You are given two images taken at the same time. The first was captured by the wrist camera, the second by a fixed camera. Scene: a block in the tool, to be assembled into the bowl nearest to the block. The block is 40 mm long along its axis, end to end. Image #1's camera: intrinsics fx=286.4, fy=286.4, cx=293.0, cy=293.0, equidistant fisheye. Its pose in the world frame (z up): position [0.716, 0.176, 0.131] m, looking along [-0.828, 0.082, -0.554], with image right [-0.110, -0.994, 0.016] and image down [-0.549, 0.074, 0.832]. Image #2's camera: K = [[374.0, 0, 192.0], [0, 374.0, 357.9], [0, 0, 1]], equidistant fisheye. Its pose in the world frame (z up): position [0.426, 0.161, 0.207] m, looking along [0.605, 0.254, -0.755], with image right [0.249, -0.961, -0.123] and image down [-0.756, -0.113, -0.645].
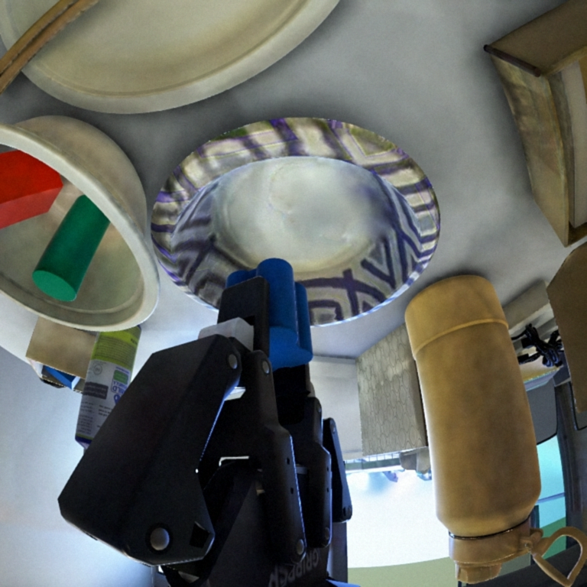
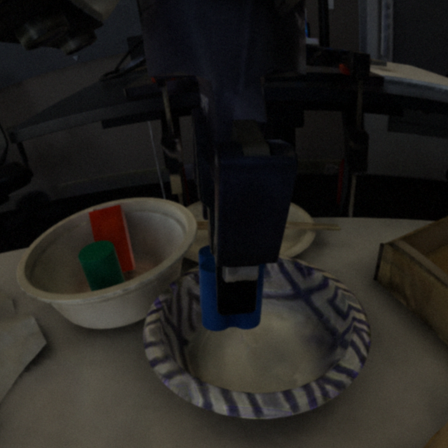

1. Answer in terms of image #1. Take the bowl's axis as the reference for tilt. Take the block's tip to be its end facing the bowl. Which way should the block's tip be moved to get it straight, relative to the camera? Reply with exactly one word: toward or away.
toward
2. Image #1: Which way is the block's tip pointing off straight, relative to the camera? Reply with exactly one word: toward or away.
away
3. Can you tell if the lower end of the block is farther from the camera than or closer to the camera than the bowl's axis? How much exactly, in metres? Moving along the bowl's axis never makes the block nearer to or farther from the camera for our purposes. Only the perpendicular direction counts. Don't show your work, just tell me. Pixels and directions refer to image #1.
Farther, 0.0105 m
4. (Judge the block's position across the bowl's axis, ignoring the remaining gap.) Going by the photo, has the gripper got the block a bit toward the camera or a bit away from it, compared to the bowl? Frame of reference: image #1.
A bit away from the camera, 10.5 mm.
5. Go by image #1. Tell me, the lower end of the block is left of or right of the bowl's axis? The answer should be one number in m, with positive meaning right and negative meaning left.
-0.0151
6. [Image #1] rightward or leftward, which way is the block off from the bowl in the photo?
leftward
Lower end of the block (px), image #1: (267, 287)
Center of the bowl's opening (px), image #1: (296, 267)
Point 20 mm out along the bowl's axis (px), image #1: (297, 301)
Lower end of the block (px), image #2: (229, 312)
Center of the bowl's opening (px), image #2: (257, 312)
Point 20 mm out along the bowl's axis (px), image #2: (257, 288)
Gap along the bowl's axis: 0.0053 m
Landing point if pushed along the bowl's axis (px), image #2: (230, 318)
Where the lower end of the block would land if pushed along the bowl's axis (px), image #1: (267, 279)
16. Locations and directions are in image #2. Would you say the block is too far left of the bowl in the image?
Yes
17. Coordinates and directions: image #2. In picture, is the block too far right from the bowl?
No
